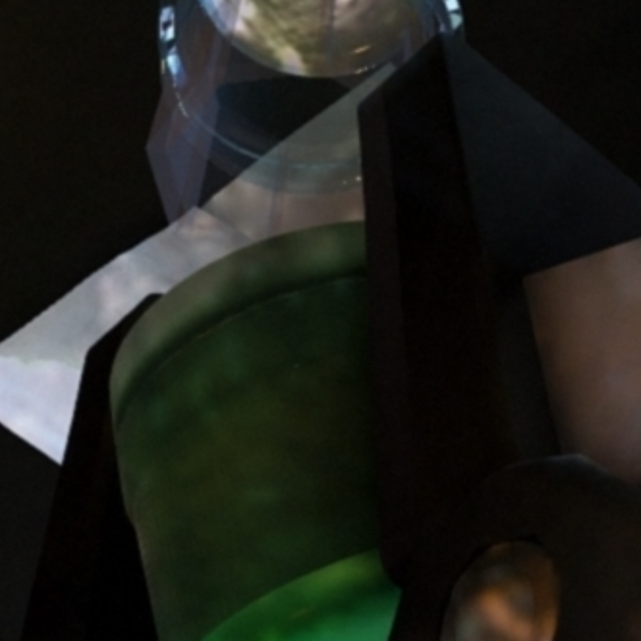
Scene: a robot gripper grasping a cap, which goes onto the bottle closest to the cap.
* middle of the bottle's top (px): [293, 178]
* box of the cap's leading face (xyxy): [108, 216, 502, 461]
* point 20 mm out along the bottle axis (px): [269, 394]
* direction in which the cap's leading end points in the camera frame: [-0.23, -0.68, 0.69]
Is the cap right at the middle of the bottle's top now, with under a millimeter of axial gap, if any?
no
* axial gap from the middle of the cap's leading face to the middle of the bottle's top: 12 mm
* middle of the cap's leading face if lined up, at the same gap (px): [281, 291]
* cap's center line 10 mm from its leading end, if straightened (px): [299, 478]
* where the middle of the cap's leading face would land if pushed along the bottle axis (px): [318, 235]
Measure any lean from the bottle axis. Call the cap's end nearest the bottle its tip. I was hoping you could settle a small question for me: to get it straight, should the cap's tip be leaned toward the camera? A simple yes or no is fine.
No
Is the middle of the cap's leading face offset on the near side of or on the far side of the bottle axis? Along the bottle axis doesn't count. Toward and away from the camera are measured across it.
far side
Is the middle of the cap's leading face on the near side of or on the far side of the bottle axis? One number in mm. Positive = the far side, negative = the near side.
5
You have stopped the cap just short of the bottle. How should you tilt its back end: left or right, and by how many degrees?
Left, 19°
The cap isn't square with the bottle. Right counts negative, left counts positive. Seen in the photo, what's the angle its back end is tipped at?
-19°
